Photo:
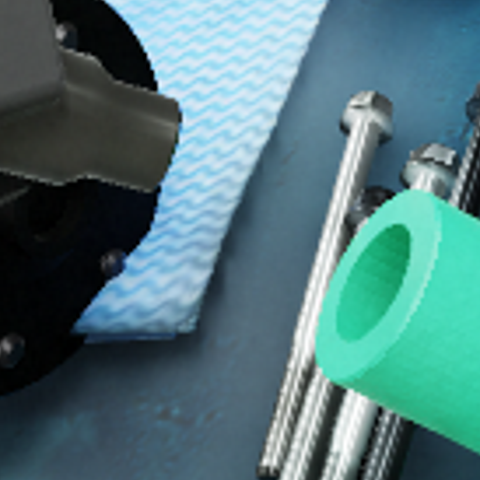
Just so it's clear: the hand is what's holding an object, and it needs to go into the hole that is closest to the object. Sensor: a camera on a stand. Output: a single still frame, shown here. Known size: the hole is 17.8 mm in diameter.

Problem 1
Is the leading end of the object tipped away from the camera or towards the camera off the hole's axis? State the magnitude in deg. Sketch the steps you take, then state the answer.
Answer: If it were straight, the object would be seen about 80° from end-on
It's seen about 76° from end-on
Its back end leans 80 - 76 = 4° towards the camera, so its leading end points away from the camera
So: Away, 4°
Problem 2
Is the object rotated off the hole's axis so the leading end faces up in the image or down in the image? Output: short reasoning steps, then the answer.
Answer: Leading end at (165, 146)
10 mm back along its center line: (90, 125)
If it were straight, that would be at (96, 109)
The difference has a component of 17.1 px down in the image
At about 8.01 px/mm, that's 17.1 / 8.01 = 2.1 mm
Its back end leans asin(2.1 / 10) = 12° that way, so its leading end points up in the image
So: Up
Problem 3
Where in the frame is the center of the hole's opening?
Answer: (372, 281)
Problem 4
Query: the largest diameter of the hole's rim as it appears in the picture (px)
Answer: 131 px
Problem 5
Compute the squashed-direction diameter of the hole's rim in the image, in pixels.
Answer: 52 px
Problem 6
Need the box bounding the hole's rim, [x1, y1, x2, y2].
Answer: [335, 223, 411, 342]
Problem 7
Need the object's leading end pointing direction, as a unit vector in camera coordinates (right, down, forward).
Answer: [0.89, 0.26, 0.37]
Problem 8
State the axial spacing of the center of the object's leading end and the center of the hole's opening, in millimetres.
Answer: 34.0 mm
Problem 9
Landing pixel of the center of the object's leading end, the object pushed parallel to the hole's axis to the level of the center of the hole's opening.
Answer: (381, 261)
